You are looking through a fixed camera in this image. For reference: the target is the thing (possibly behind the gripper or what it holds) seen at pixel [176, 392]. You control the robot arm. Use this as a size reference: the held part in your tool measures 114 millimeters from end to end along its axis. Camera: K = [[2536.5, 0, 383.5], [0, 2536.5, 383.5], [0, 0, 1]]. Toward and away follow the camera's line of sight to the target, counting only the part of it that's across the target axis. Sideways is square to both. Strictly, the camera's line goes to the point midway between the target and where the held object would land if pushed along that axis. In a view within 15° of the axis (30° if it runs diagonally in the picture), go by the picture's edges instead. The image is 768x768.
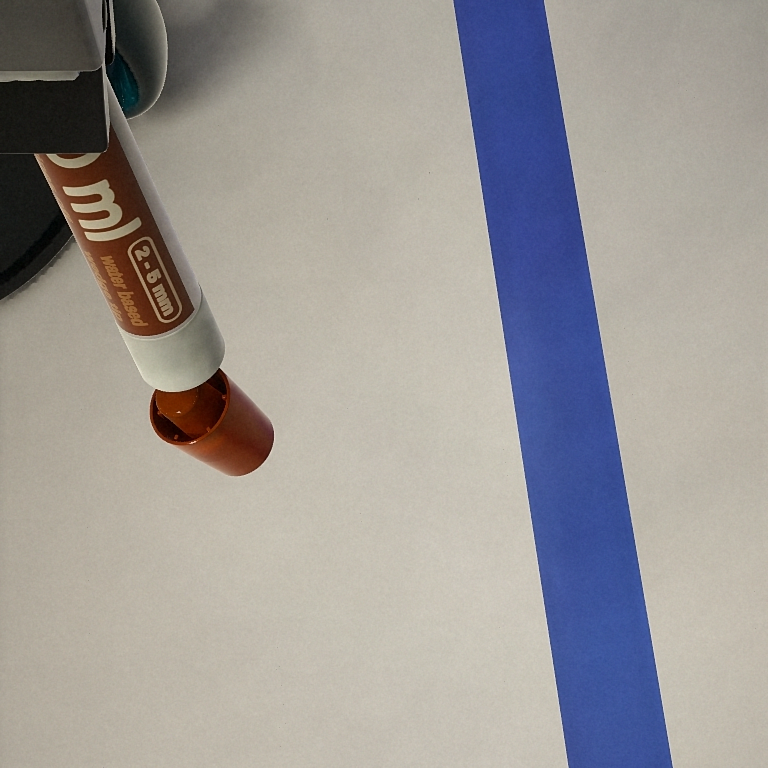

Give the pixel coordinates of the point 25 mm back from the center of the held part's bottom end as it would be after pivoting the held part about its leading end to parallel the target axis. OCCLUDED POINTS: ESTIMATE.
[118, 307]

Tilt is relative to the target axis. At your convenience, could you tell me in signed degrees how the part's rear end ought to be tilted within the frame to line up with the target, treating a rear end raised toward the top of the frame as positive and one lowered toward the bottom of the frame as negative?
-18°

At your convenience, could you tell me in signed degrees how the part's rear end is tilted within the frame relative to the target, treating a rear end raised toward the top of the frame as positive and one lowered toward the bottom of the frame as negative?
+18°

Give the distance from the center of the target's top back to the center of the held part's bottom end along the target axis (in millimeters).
4.3

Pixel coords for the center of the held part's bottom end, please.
[182, 357]

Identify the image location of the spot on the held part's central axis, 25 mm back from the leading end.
[144, 274]

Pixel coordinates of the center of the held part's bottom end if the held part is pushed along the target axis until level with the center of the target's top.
[193, 365]
